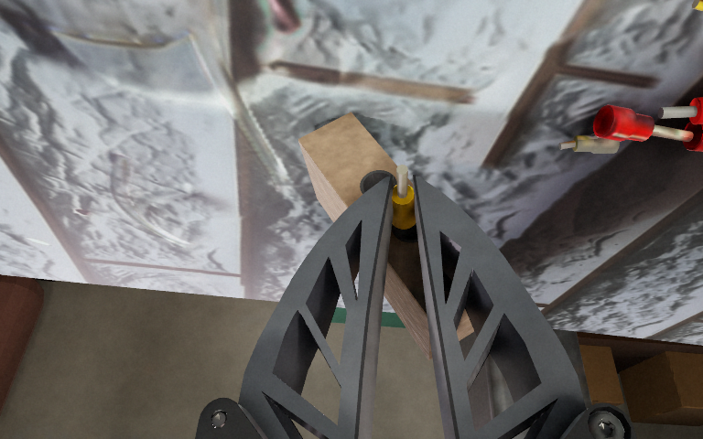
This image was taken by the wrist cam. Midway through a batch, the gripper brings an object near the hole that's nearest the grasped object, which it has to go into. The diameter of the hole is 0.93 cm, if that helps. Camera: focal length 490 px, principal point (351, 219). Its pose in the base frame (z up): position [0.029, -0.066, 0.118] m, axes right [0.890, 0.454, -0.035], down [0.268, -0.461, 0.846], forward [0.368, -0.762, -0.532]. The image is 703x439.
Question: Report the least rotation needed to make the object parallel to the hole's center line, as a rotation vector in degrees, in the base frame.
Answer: [-8, -5, 0]
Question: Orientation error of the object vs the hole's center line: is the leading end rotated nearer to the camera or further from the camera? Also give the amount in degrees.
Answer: 9.1 degrees further
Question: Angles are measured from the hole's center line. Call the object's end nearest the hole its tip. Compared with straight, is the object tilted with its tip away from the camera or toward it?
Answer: It's tilted with its tip away from the camera.
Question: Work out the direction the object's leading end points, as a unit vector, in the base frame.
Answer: [0.55, -0.82, -0.16]
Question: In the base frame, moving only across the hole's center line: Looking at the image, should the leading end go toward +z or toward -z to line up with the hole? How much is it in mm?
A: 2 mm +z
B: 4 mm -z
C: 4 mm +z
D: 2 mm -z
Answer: A
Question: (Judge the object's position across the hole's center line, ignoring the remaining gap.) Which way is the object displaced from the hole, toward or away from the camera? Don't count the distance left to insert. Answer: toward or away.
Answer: away
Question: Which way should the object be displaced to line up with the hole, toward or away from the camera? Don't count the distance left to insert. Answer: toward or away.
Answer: toward
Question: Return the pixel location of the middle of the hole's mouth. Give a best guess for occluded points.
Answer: (411, 225)
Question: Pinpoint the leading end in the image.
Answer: (403, 216)
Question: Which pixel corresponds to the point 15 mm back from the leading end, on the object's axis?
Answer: (402, 192)
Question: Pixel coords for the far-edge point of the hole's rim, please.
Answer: (410, 211)
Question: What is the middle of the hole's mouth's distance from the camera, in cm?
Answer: 13.9 cm
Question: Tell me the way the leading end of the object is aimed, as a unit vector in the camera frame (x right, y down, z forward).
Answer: [0.12, 0.39, 0.91]
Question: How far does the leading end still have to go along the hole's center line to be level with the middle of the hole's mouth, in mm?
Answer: 2 mm
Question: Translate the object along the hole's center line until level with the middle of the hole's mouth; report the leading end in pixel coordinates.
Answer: (404, 221)
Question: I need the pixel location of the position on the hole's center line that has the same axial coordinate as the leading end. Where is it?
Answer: (410, 221)
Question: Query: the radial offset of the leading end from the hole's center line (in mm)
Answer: 2
